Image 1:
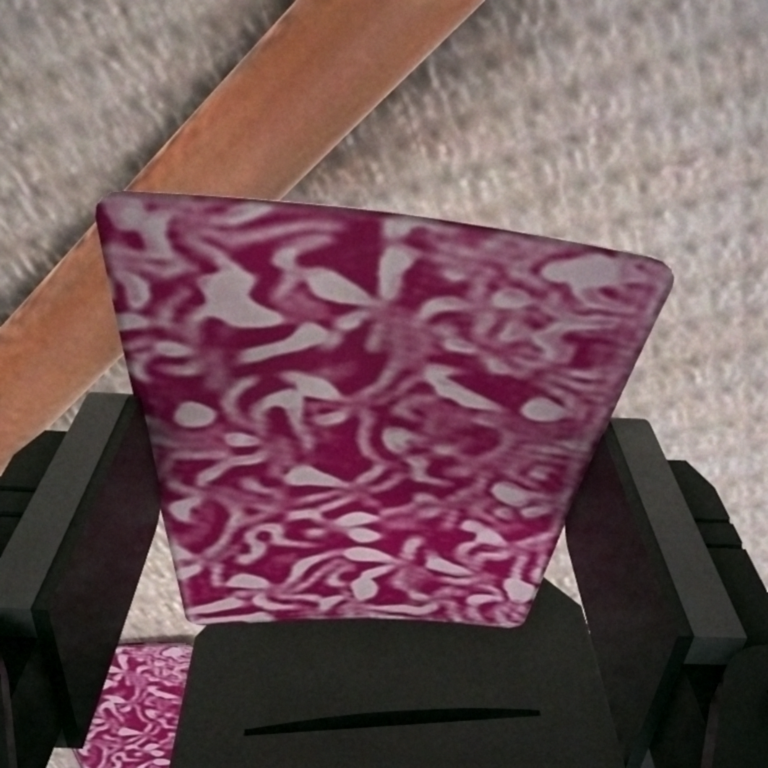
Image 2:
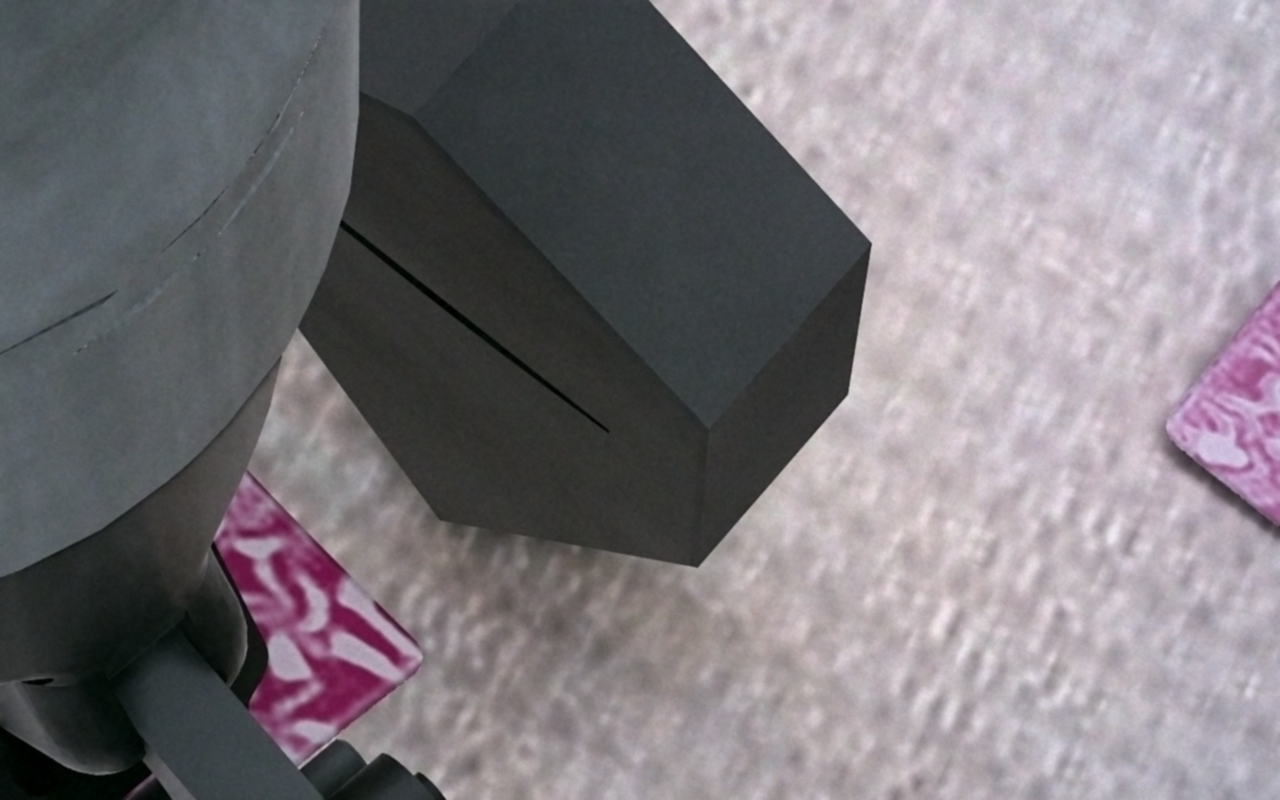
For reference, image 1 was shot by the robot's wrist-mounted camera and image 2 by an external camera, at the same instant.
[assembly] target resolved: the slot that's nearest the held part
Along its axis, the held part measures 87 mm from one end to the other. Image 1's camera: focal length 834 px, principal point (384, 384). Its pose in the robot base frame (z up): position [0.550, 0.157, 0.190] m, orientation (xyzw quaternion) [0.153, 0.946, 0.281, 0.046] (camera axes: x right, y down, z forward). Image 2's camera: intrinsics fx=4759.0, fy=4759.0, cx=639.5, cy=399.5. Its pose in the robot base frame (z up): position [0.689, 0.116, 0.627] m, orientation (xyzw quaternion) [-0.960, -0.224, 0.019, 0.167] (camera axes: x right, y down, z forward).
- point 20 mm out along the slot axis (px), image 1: (382, 651)
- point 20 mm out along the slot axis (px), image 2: (313, 406)
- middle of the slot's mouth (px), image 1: (391, 718)
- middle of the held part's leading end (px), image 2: (269, 485)
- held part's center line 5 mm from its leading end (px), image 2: (238, 508)
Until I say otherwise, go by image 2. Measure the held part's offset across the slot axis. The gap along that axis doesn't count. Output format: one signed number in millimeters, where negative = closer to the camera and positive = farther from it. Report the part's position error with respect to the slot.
-4
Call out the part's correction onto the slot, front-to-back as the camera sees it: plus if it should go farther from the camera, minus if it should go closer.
+4 mm
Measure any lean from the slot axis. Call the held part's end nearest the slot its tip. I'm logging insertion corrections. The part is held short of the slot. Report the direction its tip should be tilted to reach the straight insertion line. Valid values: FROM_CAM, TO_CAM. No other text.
TO_CAM
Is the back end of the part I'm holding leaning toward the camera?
Yes.
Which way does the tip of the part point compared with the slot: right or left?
Right
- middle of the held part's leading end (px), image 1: (358, 623)
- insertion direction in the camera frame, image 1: [0.08, 0.84, 0.54]
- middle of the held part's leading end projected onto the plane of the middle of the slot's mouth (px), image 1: (374, 732)
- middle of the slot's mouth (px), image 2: (422, 287)
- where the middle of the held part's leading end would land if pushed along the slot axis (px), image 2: (442, 295)
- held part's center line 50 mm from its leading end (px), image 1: (368, 445)
